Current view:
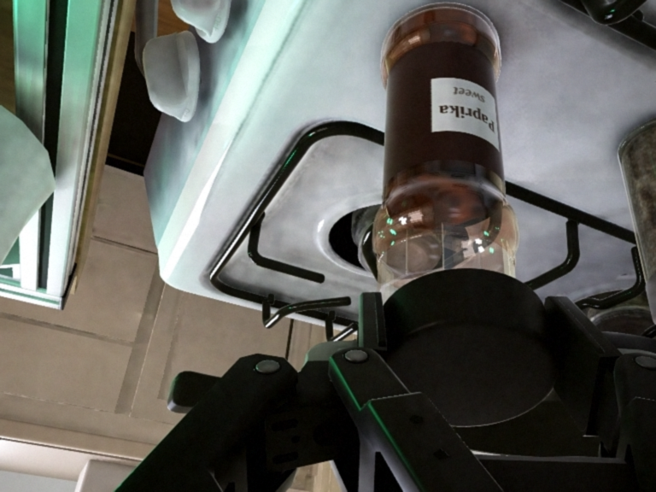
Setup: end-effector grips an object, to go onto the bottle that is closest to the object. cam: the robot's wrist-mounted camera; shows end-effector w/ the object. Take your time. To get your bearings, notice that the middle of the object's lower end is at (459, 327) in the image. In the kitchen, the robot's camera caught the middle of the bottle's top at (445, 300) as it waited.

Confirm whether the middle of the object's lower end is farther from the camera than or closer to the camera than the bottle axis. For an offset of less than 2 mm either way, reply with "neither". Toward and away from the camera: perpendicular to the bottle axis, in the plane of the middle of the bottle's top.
Closer

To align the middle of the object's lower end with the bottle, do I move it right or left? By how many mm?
Left, 4.1 mm

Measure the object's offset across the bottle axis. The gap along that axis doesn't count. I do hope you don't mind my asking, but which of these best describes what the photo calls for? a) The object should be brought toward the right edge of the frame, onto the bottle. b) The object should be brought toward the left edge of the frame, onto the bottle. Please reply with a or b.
b
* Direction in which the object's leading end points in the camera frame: [0.08, -0.66, 0.75]
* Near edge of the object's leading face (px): (456, 267)
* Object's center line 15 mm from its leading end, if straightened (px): (461, 376)

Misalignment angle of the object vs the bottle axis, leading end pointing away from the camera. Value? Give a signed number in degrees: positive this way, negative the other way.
18

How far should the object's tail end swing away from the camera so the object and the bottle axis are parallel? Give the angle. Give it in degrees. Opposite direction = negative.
18

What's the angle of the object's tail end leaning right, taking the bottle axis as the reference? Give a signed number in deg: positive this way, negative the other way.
4

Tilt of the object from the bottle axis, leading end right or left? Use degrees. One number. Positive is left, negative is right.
4
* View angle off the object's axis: 49 degrees
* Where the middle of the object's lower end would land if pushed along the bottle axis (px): (458, 293)
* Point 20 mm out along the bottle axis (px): (446, 360)
